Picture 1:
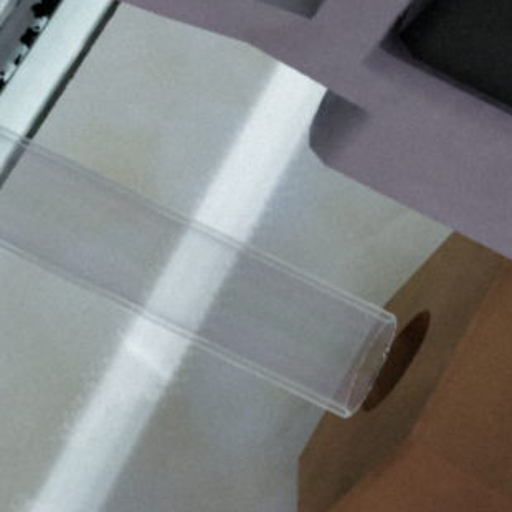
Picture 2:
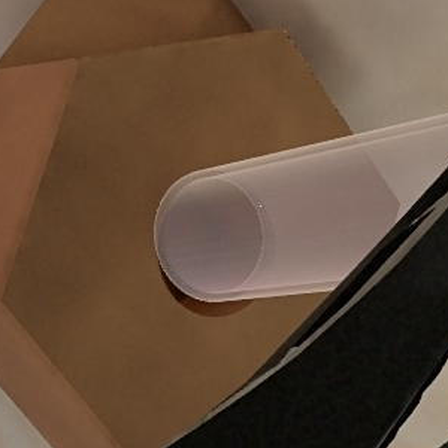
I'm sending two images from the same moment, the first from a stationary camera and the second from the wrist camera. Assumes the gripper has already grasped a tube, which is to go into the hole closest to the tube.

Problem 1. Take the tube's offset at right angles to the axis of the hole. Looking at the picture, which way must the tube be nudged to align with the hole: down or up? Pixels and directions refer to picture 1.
Up
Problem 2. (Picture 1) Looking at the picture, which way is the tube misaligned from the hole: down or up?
Down
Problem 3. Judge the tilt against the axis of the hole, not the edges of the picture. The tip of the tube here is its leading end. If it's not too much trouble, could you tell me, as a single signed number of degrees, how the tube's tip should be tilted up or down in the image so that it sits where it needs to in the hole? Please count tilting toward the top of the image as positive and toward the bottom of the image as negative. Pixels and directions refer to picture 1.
-7°
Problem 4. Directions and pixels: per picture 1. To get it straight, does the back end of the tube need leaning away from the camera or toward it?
Toward the camera
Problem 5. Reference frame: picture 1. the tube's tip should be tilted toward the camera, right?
no
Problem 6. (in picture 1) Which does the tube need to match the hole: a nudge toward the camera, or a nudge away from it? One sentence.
It needs a nudge away from the camera.
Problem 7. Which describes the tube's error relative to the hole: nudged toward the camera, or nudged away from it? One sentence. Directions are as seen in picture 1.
It's nudged toward the camera.
